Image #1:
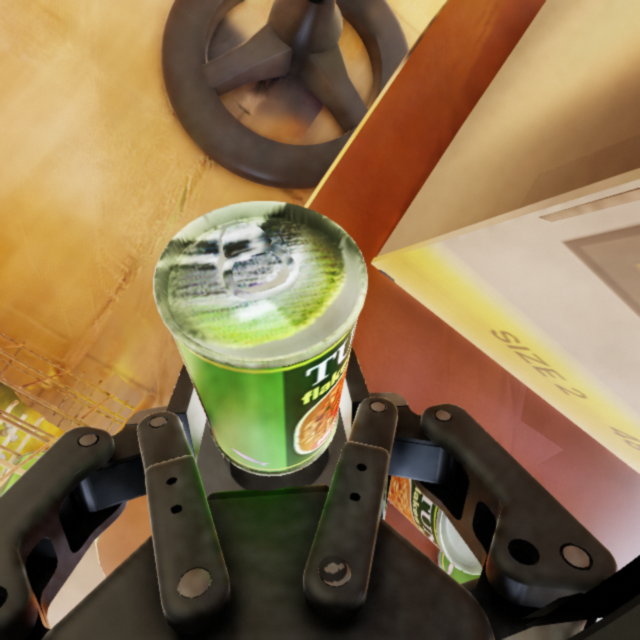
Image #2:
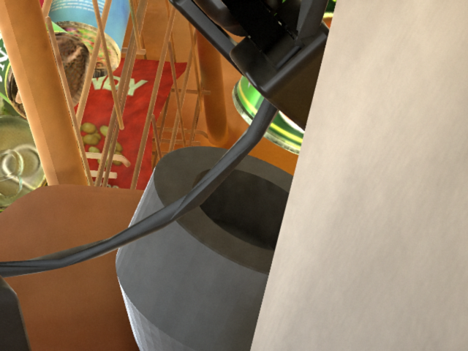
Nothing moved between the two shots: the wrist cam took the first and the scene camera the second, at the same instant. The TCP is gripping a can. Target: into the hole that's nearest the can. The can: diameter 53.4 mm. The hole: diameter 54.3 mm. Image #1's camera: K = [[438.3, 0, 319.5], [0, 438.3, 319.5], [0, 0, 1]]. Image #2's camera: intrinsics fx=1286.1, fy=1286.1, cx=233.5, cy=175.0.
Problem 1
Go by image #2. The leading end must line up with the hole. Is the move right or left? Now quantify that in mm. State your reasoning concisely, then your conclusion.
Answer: Leading end at (295,120), hole at (255,208)
Gap along the axis ≈ 43.7 mm
Pushed straight in, it lands at (250,209)
Its miss has a component of 3.5 px left
Scale that way ≈ 2.5 px/mm
Offset = 3.5 / 2.5 = 1.4 mm
Final answer: 1.4 mm right

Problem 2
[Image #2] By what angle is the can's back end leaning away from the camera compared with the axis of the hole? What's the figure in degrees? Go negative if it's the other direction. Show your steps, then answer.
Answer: If it were straight, the can would be seen about 66° from end-on
It's seen about 65° from end-on
Its back end leans 66 - 65 = 1° towards the camera, so its leading end points away from the camera
Final answer: -1

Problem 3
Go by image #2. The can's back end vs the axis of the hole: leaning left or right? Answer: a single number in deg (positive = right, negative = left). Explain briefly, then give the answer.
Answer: Leading end at (295,120)
10 mm back along its center line: (306,99)
If it were straight, that would be at (306,98)
The difference has a component of 0.3 px right
At about 2.63 px/mm, that's 0.3 / 2.63 = 0.1 mm
Its back end leans asin(0.1 / 10) = 1° that way, so its leading end points left
Final answer: 1

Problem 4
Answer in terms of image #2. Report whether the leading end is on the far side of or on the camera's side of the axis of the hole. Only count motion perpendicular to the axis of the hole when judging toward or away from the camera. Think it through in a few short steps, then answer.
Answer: Image #2: leading end at (295,120), hole at (255,208)
Image #1: leading end at (274,410), hole at (277,441)
Let g be the gap along the axis, d the offset away from image #2's camera, and s the offset to the right in image #2
s ≈ -1.4 mm
In image #2 it looks 37.3 mm out along the axis: 0.88 g + 0.48 d = 37.3
In image #1 it looks 0.4 mm across the axis (right is positive): -0.65 d + 0.76 s = 0.4
Solving: g = 43.6 mm, d = -2.3 mm
Final answer: camera's side

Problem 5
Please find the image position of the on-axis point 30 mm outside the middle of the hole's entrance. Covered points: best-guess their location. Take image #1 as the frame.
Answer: (274,417)

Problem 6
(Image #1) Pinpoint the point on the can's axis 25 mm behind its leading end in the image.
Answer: (272,383)

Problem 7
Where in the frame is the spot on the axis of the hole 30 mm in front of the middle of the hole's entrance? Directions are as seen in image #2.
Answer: (285,148)

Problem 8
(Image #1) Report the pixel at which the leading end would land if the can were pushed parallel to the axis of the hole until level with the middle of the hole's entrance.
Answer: (279,446)
